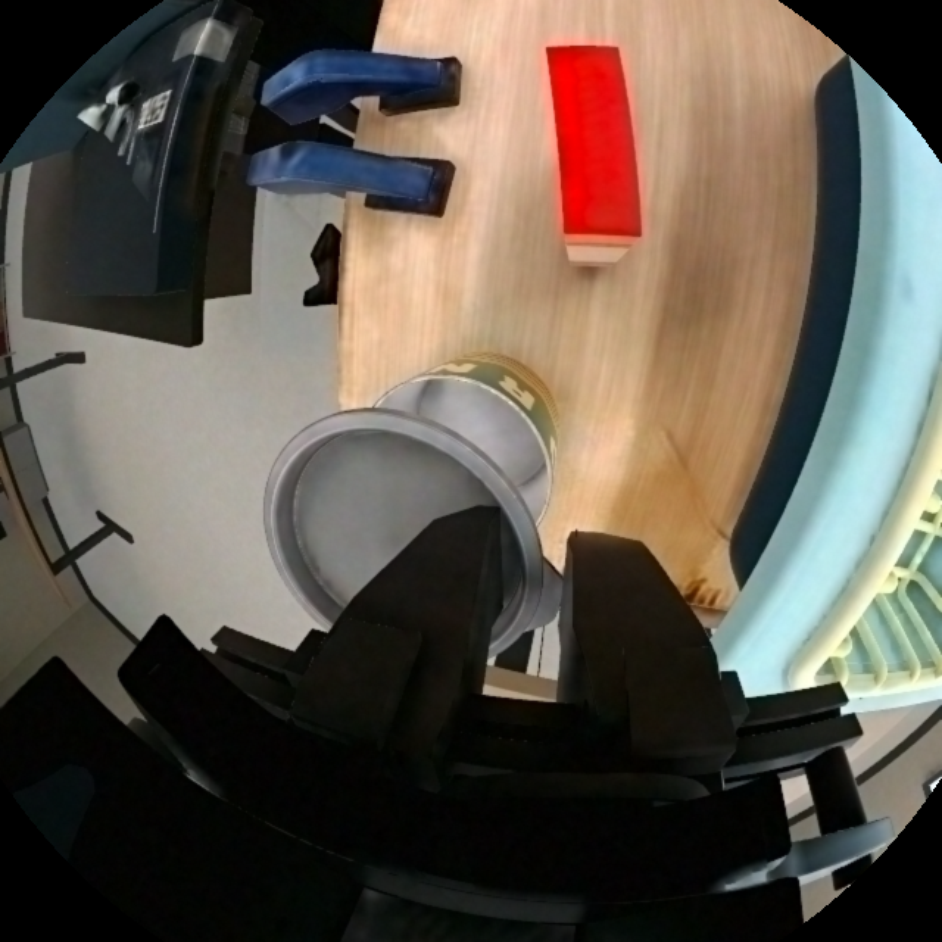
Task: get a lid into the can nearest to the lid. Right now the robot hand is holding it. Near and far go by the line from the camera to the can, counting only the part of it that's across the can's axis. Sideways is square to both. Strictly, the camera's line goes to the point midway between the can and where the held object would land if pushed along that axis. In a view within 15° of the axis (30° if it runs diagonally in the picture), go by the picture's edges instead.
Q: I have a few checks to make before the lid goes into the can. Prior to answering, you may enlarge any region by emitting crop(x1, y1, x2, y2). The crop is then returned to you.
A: crop(180, 260, 620, 700)
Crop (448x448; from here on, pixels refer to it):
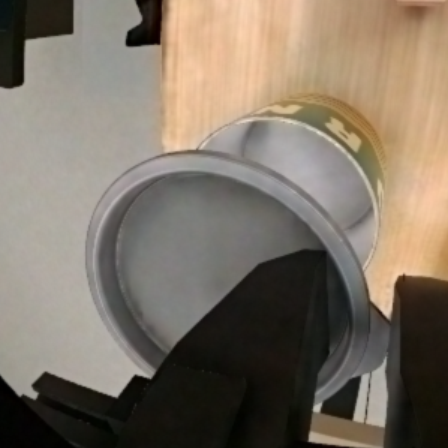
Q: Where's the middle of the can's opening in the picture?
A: [272, 220]
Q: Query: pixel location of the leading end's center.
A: [223, 289]
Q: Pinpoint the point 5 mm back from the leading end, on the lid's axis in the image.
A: [215, 301]
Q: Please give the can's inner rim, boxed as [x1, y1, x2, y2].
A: [184, 120, 374, 302]
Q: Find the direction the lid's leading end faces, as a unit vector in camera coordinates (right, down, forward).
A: [0.21, -0.35, 0.91]
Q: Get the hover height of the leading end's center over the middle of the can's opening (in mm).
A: 36.8
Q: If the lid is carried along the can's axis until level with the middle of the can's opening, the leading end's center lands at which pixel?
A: [273, 220]
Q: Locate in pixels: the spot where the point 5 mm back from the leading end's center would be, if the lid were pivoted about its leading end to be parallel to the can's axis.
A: [214, 302]
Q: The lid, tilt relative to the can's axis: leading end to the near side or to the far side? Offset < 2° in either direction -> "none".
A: far side
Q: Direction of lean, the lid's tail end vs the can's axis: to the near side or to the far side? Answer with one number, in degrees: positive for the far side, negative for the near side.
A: -5.5
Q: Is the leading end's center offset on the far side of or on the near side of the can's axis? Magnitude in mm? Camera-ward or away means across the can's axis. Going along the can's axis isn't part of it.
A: 0.2 mm to the near side
